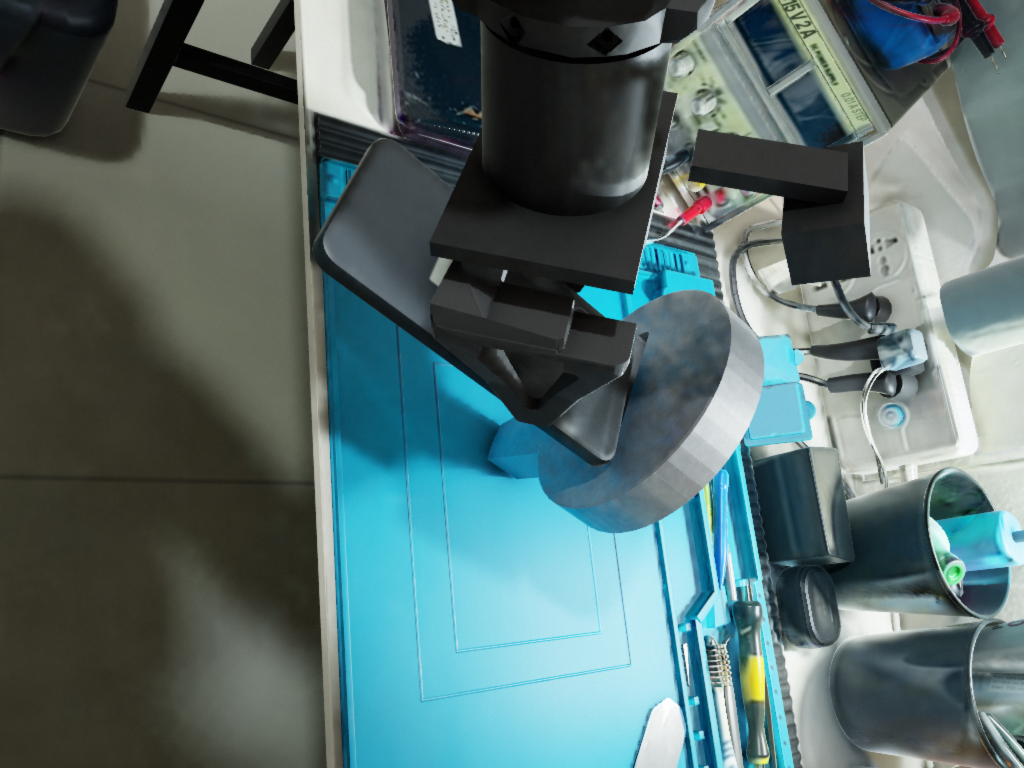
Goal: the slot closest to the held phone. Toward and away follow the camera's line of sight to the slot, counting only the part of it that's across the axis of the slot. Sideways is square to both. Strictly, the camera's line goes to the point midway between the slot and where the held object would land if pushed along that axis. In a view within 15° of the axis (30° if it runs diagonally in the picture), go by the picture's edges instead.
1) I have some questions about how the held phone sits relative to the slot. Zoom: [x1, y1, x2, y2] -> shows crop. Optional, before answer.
[220, 70, 750, 600]
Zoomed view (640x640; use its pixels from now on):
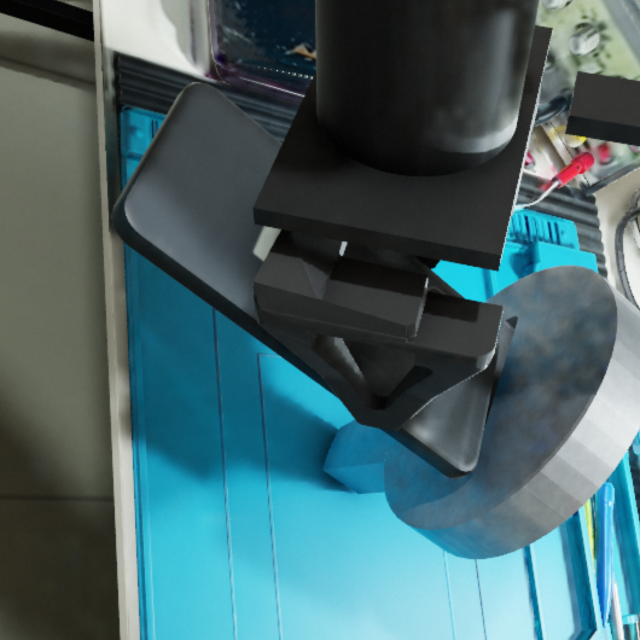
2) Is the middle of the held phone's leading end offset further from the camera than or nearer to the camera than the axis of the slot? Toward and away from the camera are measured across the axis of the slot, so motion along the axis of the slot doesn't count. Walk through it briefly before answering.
Leading end at [484, 405], slot at [488, 390]
Gap along the axis ≈ 2.6 mm
Pushed straight in, it lands at [489, 409]
Its miss has a component of 11.3 px nearer to the camera
Scale that way ≈ 1.28 px/mm
Offset = 11.3 / 1.28 = 8.8 mm
=> nearer
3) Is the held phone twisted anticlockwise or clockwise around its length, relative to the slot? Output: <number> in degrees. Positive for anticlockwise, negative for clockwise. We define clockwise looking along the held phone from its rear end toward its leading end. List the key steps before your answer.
Across its leading end, its midline runs from [470, 476] to [496, 341]
Matched to the slot, that would run from [462, 478] to [504, 338]
So it's rolled about 7° anticlockwise
=> +7
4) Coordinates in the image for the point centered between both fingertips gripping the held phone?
[398, 339]
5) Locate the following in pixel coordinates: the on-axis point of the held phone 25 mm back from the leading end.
[439, 369]
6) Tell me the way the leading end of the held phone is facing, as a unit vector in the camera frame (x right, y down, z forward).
[0.73, 0.55, 0.41]
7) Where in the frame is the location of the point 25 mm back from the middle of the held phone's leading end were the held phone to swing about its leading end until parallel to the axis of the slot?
[438, 369]
